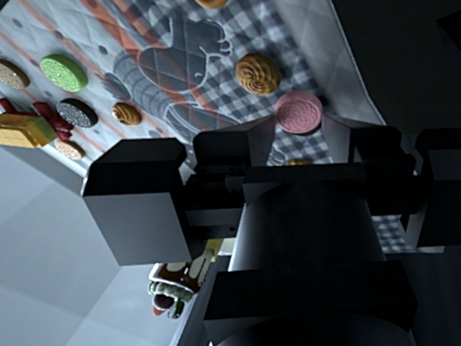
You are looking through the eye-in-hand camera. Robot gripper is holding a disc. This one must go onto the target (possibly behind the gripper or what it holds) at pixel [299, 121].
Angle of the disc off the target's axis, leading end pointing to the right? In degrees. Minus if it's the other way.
-13.9
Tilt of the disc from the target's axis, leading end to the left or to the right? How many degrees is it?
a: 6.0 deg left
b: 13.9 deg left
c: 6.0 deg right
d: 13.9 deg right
b
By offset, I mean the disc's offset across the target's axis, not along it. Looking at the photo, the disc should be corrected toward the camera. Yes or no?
No
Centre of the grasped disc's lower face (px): (298, 108)
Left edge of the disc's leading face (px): (275, 104)
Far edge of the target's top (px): (293, 135)
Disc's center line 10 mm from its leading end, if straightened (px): (295, 116)
